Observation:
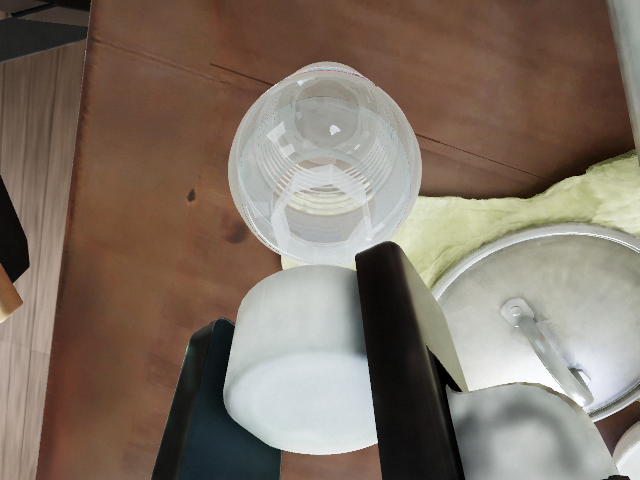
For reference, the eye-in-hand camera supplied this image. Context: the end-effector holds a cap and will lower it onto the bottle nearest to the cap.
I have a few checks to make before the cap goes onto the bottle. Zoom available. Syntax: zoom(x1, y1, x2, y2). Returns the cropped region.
zoom(120, 70, 460, 410)
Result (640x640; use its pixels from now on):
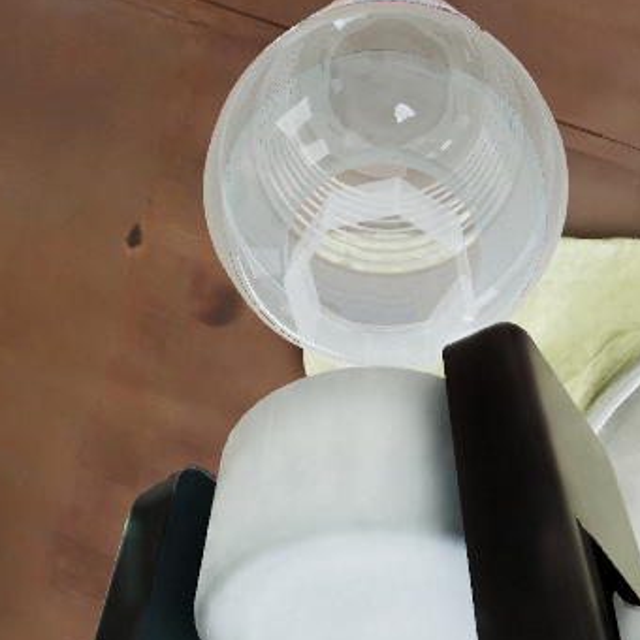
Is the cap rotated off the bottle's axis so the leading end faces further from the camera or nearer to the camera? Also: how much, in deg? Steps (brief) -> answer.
If it were straight, the cap would be seen about 35° from end-on
It's seen about 48° from end-on
Its back end leans 48 - 35 = 13° further from the camera, so its leading end points nearer to the camera
So: nearer, 13°
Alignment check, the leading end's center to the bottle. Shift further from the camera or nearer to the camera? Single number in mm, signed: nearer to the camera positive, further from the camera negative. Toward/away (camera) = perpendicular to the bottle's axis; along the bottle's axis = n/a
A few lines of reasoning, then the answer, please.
Leading end at (375, 482), bottle at (381, 296)
Gap along the axis ≈ 28.9 mm
Pushed straight on, it lands at (380, 352)
Its miss has a component of 55.5 px further from the camera
Scale that way ≈ 7.18 px/mm
Offset = 55.5 / 7.18 = 7.7 mm
So: 7.7
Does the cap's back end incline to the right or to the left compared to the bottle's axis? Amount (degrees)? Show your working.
Leading end at (375, 482)
10 mm back along its center line: (374, 569)
If it were straight, that would be at (373, 550)
The difference has a component of 2.0 px to the right
At about 11.57 px/mm, that's 2.0 / 11.57 = 0.2 mm
Its back end leans asin(0.2 / 10) = 1° that way, so its leading end points to the left
So: right, 1°
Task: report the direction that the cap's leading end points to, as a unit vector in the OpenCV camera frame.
[0.01, -0.60, 0.80]
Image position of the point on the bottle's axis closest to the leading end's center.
(377, 412)
